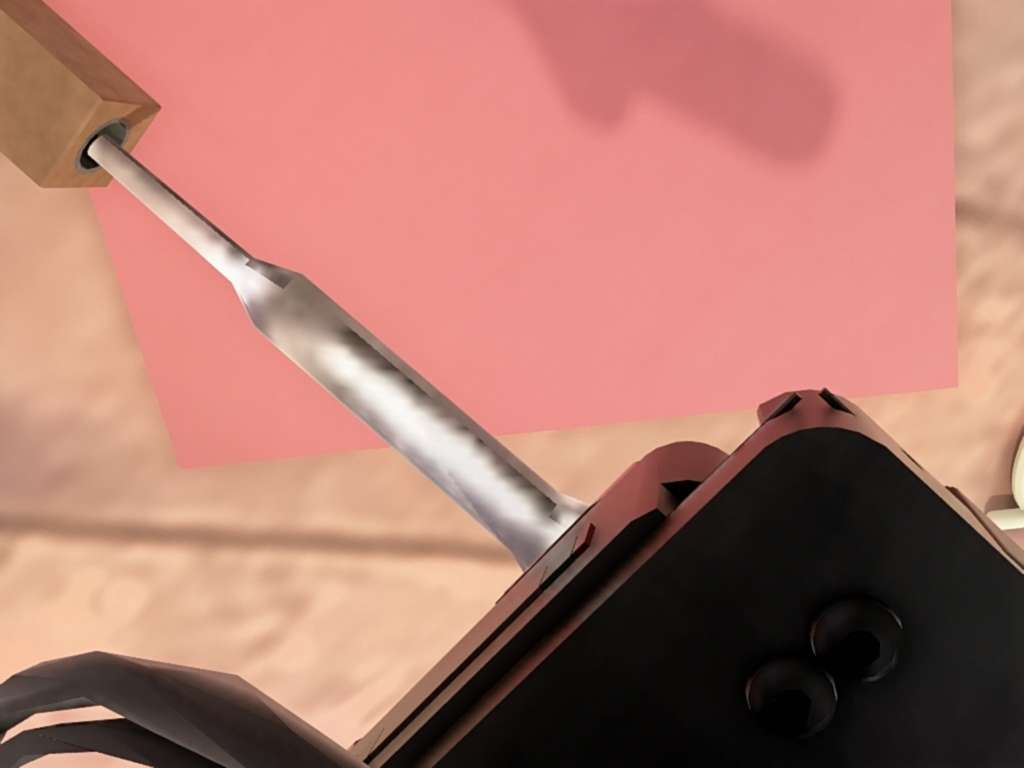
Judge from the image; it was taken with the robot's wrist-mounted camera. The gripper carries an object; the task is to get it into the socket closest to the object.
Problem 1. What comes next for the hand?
Tilt the object's tail end 6° toward the camera, pivoting on its leading end. Move the object 2.6 mm away from the camera. Then slide it straight in.

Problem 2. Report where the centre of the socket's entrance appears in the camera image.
(103, 145)

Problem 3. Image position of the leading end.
(97, 144)

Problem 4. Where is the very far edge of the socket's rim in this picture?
(113, 154)

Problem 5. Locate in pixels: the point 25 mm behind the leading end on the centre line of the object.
(227, 256)

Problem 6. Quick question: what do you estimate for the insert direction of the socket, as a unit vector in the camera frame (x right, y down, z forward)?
[-0.75, -0.66, 0.01]

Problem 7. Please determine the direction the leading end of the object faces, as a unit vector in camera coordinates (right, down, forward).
[-0.75, -0.66, -0.11]

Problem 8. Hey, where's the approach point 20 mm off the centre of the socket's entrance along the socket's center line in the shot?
(201, 233)

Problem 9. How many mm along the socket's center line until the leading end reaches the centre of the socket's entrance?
0.4 mm

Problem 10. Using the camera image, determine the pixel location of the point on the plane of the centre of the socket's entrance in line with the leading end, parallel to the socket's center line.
(95, 142)

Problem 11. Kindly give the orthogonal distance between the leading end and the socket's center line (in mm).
2.7 mm
